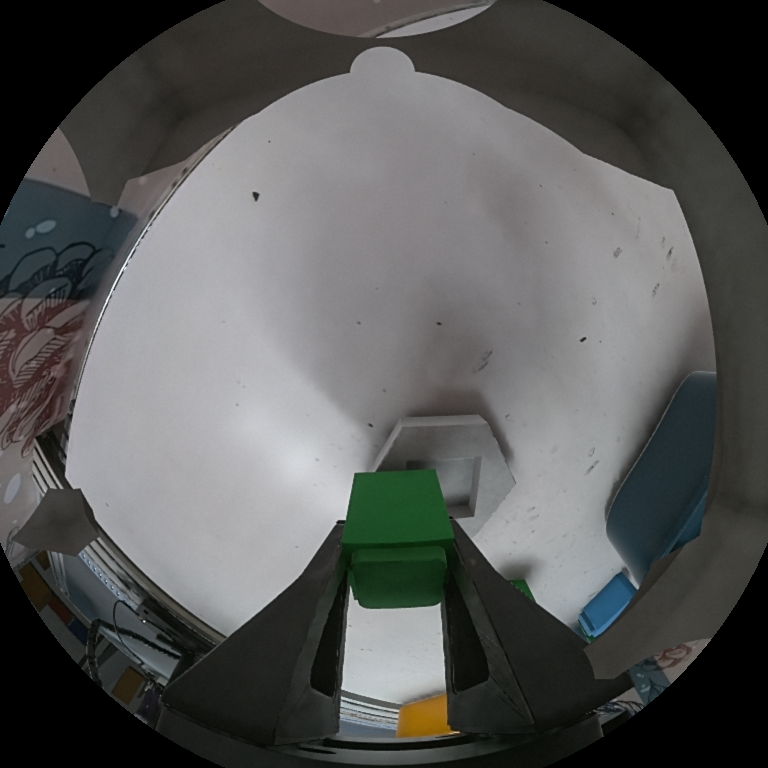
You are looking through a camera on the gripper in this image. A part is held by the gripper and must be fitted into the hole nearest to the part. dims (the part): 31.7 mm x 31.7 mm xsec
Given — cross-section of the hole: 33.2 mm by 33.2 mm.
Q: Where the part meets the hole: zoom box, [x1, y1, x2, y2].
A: [240, 370, 490, 620]
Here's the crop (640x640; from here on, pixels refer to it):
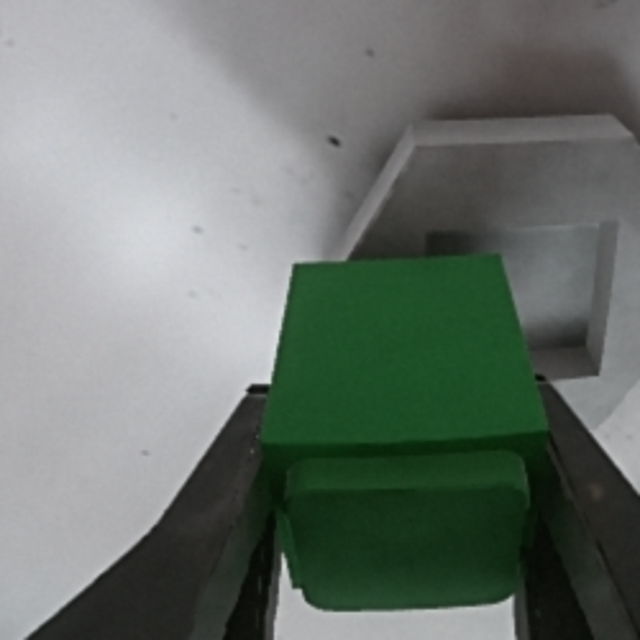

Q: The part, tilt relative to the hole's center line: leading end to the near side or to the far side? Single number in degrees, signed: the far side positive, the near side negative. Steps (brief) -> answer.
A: If it were straight, the part would be seen about 35° from end-on
It's seen about 39° from end-on
Its tail end leans 39 - 35 = 4° to the far side, so its leading end points to the near side
Answer: -4

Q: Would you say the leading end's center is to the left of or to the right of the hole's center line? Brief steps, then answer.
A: Leading end at (400, 339), hole at (519, 310)
Gap along the axis ≈ 9.1 mm
Pushed straight in, it lands at (398, 310)
Its miss has a component of 118.8 px left
Scale that way ≈ 5.78 px/mm
Offset = 118.8 / 5.78 = 20.6 mm
Answer: Left

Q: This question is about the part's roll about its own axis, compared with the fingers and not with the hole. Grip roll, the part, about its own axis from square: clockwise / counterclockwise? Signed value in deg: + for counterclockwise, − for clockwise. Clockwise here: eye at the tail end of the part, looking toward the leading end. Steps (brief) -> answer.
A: Across its leading end, its midline runs from (302, 342) to (497, 333)
Square in the fingers, that would run from (302, 339) to (497, 336)
So it's rolled about 2° counterclockwise
Answer: 2

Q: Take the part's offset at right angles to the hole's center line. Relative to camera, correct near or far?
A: Far

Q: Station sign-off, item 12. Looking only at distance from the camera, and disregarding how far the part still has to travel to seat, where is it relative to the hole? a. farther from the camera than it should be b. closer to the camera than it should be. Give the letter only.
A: b
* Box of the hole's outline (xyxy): [424, 220, 619, 389]
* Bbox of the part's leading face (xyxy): [292, 252, 501, 410]
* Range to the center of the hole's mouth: 13.2 cm
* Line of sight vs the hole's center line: 34°
